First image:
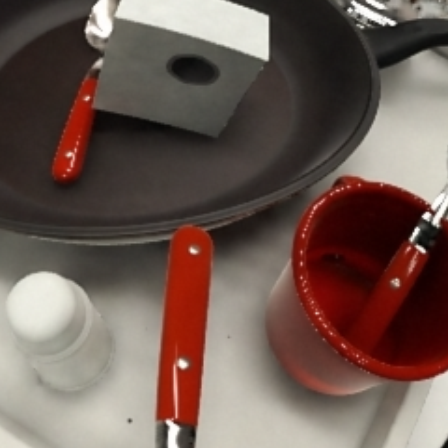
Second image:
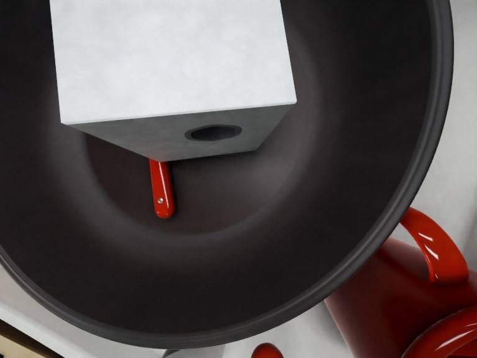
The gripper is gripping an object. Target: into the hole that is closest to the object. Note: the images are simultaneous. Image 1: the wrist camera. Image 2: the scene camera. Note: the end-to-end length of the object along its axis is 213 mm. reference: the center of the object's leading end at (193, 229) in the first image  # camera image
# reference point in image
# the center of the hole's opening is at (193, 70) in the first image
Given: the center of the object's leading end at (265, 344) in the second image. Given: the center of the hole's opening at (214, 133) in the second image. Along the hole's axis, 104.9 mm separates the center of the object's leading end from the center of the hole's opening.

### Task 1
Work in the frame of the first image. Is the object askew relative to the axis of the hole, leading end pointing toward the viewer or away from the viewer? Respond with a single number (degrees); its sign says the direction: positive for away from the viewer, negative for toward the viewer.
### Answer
15
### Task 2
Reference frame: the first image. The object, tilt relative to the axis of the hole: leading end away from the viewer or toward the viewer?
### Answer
Away
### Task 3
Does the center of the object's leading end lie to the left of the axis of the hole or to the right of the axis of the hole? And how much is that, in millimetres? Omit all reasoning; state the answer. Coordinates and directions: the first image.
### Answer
Right, 10.4 mm
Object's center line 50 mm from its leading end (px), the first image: (184, 327)
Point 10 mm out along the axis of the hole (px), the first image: (191, 81)
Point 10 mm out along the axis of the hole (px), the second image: (216, 152)
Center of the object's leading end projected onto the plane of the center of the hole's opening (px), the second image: (233, 130)
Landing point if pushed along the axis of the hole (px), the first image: (212, 72)
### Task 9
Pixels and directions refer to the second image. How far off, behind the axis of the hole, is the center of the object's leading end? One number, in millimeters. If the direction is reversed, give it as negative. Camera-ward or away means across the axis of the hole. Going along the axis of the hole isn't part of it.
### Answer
-1.8
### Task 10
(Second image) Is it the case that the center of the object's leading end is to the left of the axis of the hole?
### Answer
No
